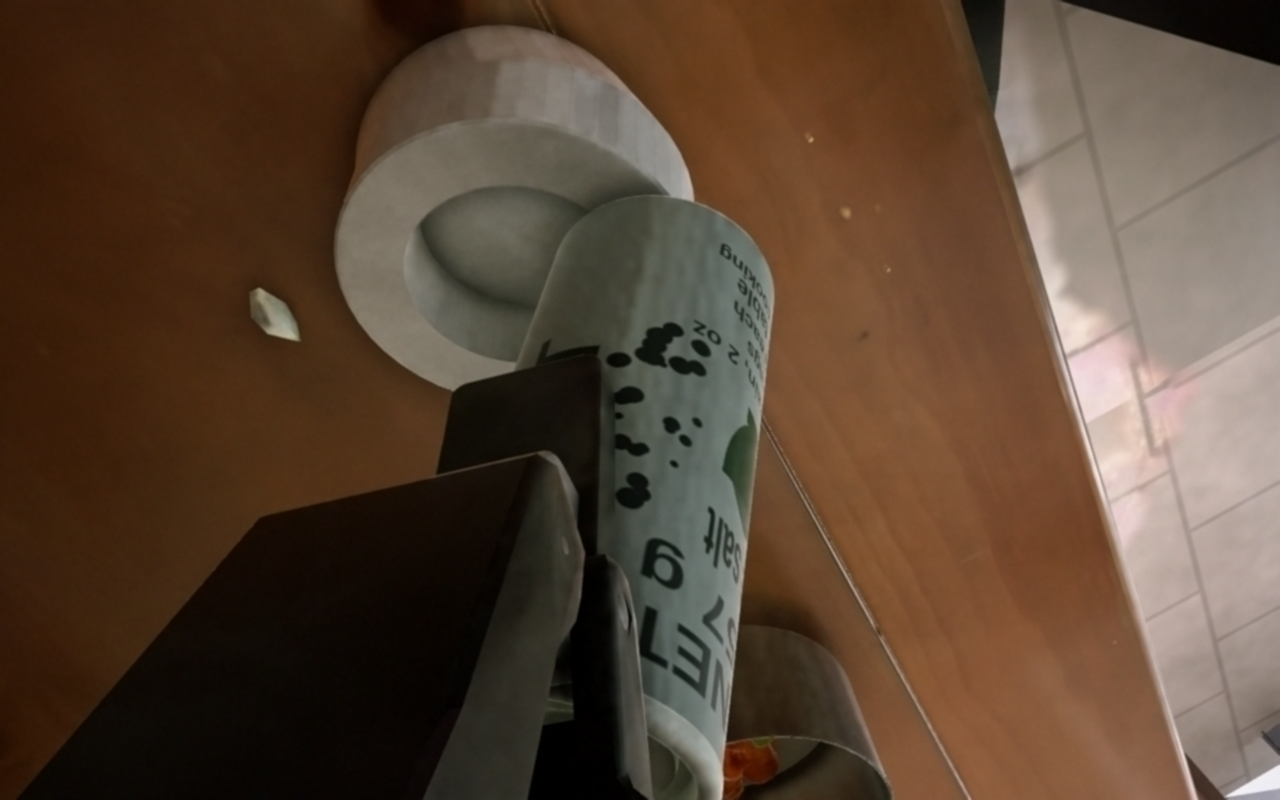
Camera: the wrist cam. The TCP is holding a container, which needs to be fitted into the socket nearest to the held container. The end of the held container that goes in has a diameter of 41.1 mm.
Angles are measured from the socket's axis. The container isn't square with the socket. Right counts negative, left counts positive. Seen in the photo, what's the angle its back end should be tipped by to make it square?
-9°
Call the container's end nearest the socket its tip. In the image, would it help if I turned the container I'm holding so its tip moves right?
No
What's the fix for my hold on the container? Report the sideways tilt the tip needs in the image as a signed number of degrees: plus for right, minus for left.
-9°
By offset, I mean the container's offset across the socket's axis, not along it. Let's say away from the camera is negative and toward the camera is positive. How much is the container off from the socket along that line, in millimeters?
+4.6 mm
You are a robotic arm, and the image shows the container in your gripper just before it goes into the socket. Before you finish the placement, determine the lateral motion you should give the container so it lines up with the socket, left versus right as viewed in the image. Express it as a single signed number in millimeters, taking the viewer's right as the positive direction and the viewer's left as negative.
-27.2 mm
